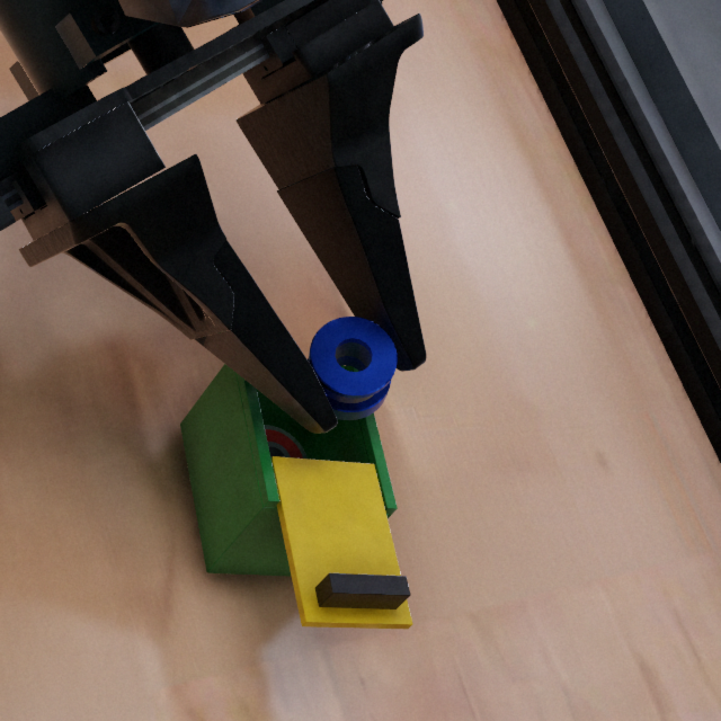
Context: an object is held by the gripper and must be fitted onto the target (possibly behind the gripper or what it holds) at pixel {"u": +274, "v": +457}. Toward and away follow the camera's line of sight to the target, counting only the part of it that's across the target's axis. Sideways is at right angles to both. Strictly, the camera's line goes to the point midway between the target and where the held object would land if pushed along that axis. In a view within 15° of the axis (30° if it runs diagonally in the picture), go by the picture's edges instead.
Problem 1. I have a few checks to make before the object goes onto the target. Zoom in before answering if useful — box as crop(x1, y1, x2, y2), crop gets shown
crop(170, 330, 390, 550)
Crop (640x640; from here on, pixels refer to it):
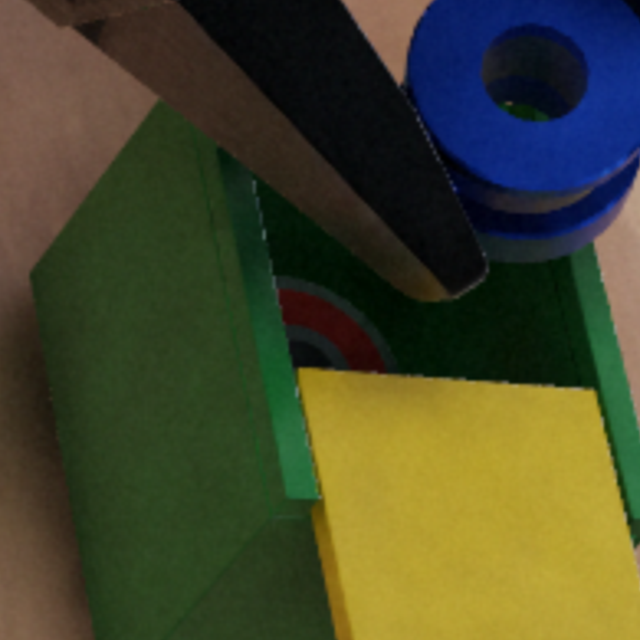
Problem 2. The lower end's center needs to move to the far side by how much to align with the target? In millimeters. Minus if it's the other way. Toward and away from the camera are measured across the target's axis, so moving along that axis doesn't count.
-4
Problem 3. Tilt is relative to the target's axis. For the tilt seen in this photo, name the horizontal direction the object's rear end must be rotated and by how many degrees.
Right, 11°
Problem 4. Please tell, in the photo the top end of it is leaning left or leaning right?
left
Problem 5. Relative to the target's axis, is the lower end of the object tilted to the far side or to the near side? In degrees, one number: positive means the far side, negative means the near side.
20
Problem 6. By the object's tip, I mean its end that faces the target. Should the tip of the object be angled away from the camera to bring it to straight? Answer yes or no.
no
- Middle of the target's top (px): [304, 370]
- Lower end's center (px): [512, 150]
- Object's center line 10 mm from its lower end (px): [528, 95]
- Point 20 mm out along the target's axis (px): [408, 245]
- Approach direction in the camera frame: [-0.46, 0.55, 0.70]
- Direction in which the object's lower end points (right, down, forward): [-0.13, 0.44, 0.89]
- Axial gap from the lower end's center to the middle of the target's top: 32 mm
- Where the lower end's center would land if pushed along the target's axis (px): [339, 356]
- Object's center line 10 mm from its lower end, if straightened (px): [570, 81]
